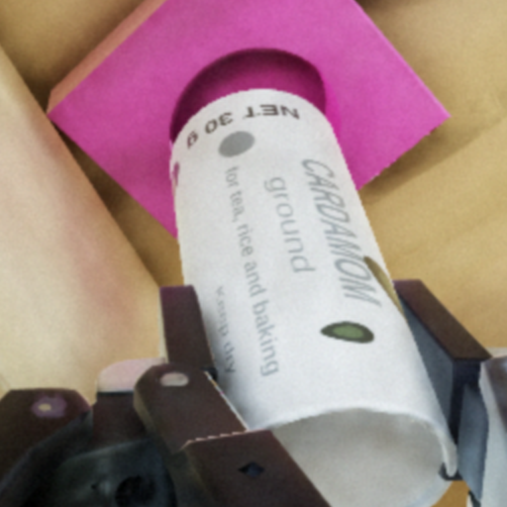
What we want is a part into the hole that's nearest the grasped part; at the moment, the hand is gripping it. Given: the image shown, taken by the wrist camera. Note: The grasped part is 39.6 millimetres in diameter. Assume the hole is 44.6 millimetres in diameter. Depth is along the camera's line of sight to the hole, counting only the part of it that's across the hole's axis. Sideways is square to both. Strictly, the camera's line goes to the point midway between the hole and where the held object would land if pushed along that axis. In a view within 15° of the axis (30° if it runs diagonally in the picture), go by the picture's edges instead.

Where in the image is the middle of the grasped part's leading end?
[251, 158]

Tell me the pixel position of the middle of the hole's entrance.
[255, 132]

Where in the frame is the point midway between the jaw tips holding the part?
[288, 324]

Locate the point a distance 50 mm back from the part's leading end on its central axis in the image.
[289, 307]

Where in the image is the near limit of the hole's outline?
[222, 56]

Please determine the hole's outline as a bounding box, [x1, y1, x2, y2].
[169, 47, 340, 209]

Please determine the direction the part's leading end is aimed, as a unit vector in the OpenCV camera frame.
[-0.03, -0.64, 0.76]

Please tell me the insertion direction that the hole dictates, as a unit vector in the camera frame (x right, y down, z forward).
[-0.01, -0.44, 0.90]

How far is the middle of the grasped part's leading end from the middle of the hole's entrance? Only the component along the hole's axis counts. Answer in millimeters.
19.3 mm

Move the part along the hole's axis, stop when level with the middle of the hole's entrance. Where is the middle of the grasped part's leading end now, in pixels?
[240, 130]

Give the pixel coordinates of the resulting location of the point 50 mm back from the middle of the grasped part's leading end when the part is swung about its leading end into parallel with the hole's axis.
[292, 255]

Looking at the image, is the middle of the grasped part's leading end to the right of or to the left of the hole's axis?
Left

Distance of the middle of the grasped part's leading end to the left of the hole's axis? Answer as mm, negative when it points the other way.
3.3

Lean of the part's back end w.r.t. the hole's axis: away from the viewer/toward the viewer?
Away

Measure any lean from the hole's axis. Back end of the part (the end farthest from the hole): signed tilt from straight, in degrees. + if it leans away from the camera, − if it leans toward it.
13°

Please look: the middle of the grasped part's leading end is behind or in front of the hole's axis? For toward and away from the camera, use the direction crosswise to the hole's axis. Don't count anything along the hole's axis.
In front
